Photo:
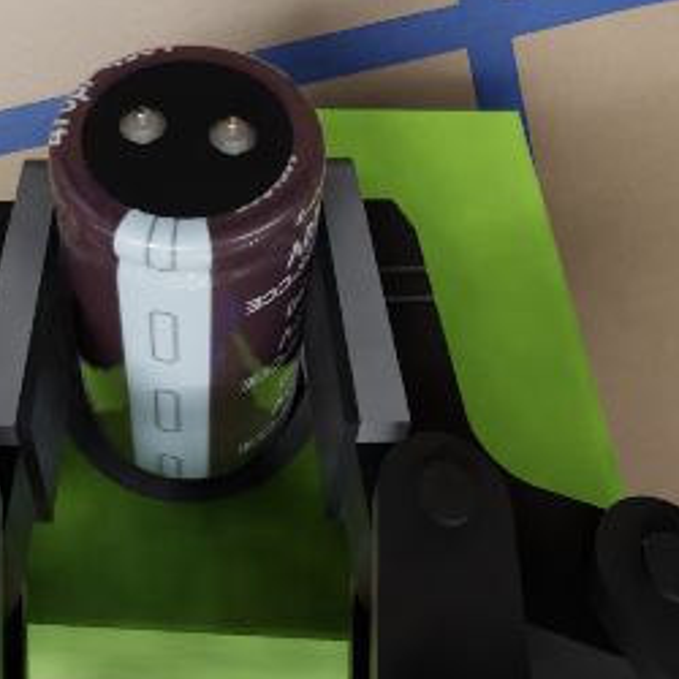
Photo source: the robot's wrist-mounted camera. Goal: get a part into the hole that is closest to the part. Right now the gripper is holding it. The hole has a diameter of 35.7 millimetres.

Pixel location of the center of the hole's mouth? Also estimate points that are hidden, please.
(192, 344)
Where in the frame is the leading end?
(190, 370)
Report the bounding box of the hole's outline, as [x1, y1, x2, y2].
[75, 239, 311, 473]
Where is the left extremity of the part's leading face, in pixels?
(84, 384)
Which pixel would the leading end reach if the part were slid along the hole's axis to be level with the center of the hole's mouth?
(191, 375)
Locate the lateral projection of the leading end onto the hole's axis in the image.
(191, 339)
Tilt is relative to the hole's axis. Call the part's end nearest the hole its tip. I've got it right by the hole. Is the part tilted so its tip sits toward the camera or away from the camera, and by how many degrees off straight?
Tip toward the camera, 4°
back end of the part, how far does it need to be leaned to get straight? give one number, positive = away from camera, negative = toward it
-4°
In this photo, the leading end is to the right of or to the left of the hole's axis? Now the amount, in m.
left, 0.001 m
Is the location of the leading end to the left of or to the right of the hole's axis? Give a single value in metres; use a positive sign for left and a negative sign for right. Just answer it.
0.001
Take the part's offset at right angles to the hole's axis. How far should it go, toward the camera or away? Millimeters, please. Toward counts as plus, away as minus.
-5 mm
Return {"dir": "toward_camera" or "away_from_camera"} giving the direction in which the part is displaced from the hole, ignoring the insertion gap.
{"dir": "toward_camera"}
